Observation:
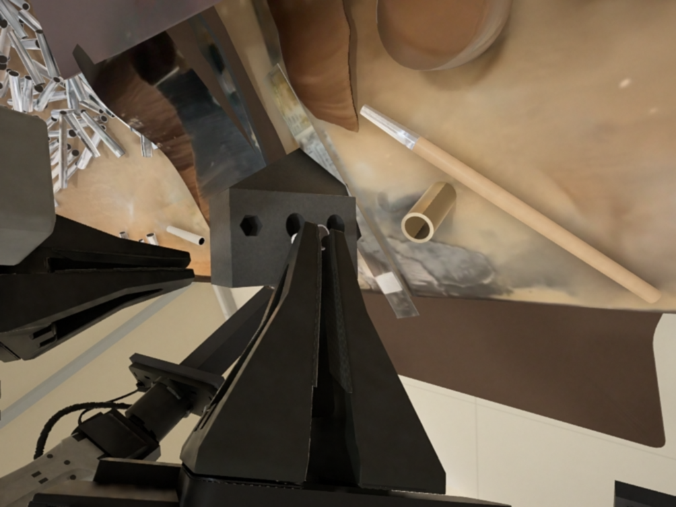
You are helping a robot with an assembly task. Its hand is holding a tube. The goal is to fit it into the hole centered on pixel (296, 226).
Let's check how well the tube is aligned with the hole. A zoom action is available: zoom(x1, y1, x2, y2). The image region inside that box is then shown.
zoom(230, 190, 340, 300)
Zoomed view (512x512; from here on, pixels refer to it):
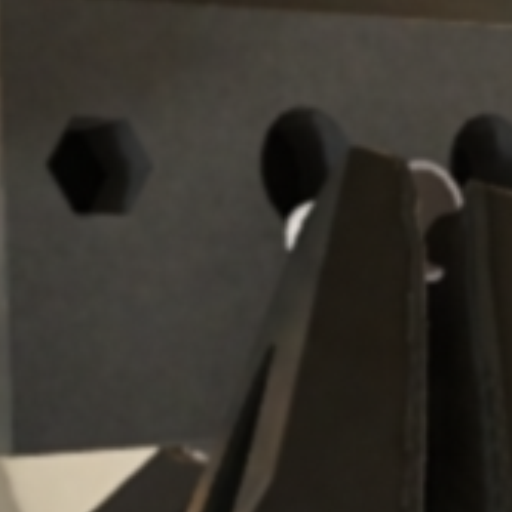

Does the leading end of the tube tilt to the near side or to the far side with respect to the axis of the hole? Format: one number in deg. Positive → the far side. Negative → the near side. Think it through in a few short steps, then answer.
If it were straight, the tube would be seen about 26° from end-on
It's seen about 12° from end-on
Its rear end leans 26 - 12 = 14° to the near side, so its leading end points to the far side
So: +14

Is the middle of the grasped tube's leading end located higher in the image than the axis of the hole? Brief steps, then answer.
Leading end at (310, 238), hole at (308, 169)
Gap along the axis ≈ 8.8 mm
Pushed straight in, it lands at (270, 242)
Its miss has a component of 67.4 px toward the bottom of the picture
Scale that way ≈ 10.21 px/mm
Offset = 67.4 / 10.21 = 6.6 mm
So: No

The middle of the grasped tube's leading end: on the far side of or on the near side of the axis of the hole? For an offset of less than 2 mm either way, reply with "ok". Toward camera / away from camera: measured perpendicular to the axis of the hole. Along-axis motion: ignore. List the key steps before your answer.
Leading end at (310, 238), hole at (308, 169)
Gap along the axis ≈ 8.8 mm
Pushed straight in, it lands at (270, 242)
Its miss has a component of 48.7 px to the near side
Scale that way ≈ 9.17 px/mm
Offset = 48.7 / 9.17 = 5.3 mm
So: Near side

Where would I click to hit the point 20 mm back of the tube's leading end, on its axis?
(358, 231)

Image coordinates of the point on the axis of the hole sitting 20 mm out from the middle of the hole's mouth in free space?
(407, 151)

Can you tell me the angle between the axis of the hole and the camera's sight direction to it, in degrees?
27 degrees

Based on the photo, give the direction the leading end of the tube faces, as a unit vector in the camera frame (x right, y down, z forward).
[-0.30, 0.00, 0.95]

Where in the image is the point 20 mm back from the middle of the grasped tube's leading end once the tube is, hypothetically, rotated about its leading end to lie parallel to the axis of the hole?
(415, 227)

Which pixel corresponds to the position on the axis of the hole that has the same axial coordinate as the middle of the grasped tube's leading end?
(350, 162)
